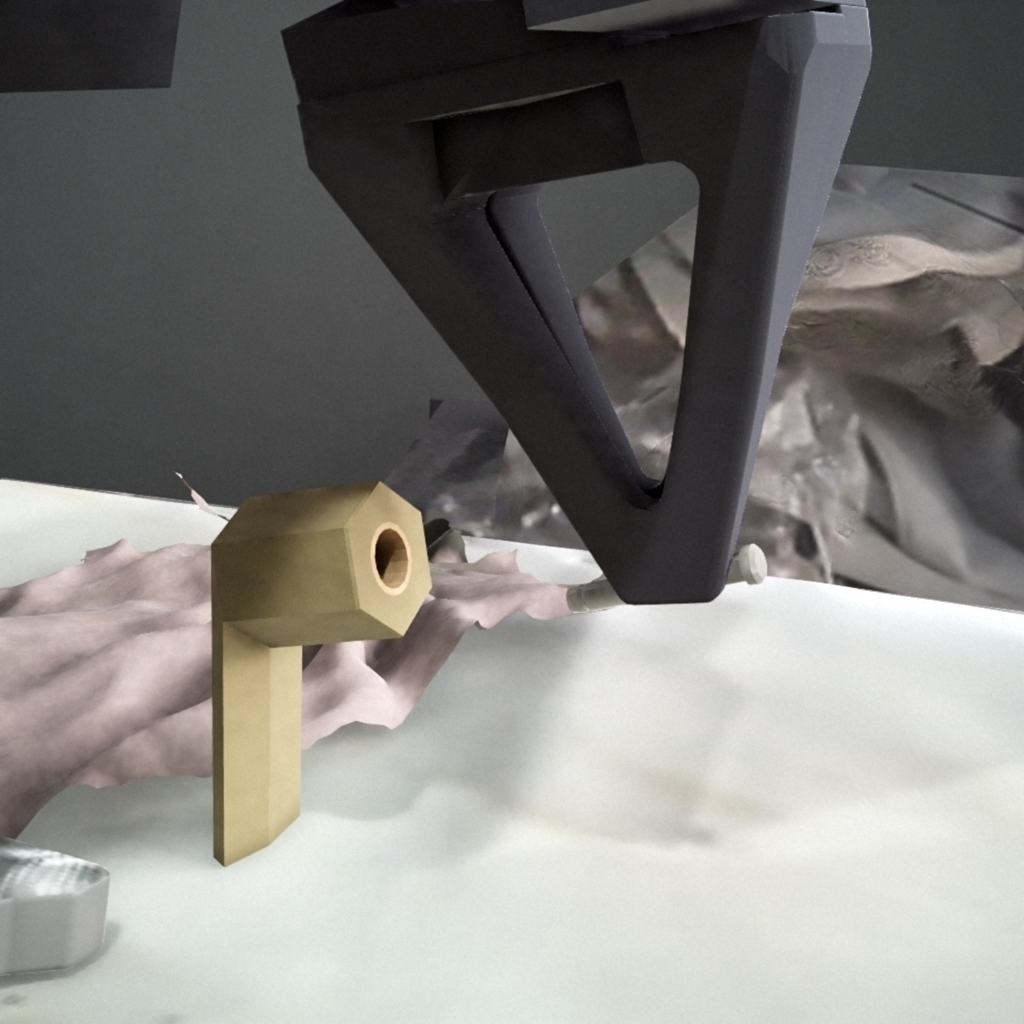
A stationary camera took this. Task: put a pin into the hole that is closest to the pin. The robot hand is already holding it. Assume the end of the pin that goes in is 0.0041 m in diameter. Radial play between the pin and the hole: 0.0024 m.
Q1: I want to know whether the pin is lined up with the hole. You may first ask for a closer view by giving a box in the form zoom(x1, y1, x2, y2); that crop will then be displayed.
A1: zoom(330, 420, 710, 800)
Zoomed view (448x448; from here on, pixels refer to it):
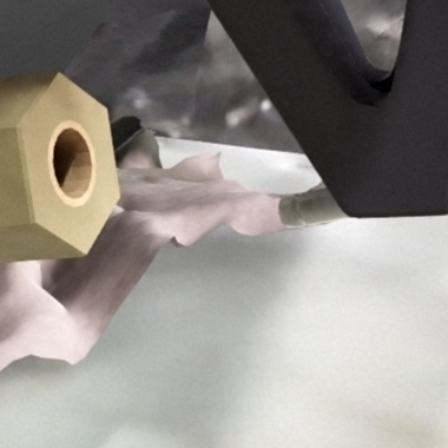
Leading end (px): (285, 213)
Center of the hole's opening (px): (72, 163)
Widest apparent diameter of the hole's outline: 71 px
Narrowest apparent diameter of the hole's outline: 39 px
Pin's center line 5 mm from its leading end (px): (321, 205)
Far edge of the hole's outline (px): (92, 162)
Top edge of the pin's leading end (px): (282, 196)
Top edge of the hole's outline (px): (69, 127)
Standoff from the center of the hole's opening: 24.3 mm
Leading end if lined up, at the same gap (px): (243, 144)
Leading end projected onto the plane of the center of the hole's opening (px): (117, 228)
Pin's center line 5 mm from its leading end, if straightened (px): (321, 209)
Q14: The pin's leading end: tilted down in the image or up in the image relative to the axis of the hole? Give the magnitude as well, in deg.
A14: Down, 5°
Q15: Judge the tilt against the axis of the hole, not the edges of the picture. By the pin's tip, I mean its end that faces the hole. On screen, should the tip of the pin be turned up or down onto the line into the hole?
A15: up
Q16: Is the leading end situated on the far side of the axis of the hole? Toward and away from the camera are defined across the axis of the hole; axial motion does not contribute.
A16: Yes
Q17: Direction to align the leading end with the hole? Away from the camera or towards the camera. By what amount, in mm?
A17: Towards, 9.2 mm
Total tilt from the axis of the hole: 6°
